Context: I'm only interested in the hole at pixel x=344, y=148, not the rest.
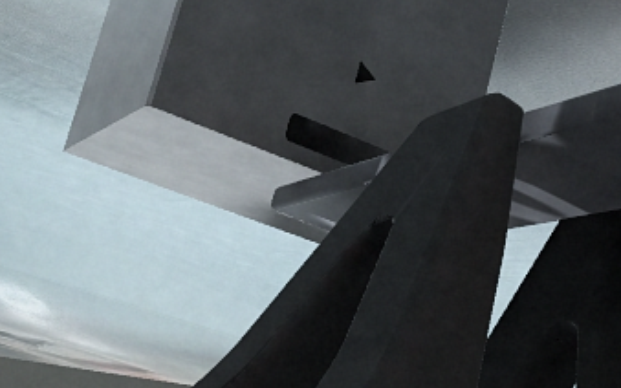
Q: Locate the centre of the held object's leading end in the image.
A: (329, 219)
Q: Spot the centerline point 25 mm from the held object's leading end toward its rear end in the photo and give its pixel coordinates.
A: (420, 198)
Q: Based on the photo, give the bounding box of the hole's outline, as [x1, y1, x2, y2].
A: [283, 111, 401, 183]
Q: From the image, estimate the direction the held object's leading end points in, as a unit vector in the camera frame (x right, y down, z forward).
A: [-0.46, 0.08, 0.88]
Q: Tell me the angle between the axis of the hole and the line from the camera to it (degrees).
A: 28 deg
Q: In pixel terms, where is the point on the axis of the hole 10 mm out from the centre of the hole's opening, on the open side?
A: (377, 137)
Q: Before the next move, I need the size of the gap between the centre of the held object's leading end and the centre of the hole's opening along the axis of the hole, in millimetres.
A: 5.5 mm
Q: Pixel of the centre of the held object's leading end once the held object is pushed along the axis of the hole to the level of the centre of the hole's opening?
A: (312, 223)
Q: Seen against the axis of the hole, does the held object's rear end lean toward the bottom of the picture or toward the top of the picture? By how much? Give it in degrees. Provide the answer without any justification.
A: up, 1 deg
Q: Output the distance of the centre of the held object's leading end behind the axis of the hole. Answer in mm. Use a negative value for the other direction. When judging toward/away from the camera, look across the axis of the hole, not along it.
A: -8.1
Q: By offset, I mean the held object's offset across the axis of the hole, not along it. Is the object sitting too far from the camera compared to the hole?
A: No
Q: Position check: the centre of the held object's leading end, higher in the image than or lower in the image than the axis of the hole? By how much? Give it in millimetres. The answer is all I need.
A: lower, 9.4 mm
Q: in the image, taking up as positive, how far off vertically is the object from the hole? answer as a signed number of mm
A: -9.4 mm
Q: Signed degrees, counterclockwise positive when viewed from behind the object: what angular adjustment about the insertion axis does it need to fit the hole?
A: +2
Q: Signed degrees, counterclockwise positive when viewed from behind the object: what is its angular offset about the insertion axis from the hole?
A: -2
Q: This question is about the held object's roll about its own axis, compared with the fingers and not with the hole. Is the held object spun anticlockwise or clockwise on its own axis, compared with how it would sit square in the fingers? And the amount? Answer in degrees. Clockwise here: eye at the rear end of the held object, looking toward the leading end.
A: anticlockwise, 8 deg
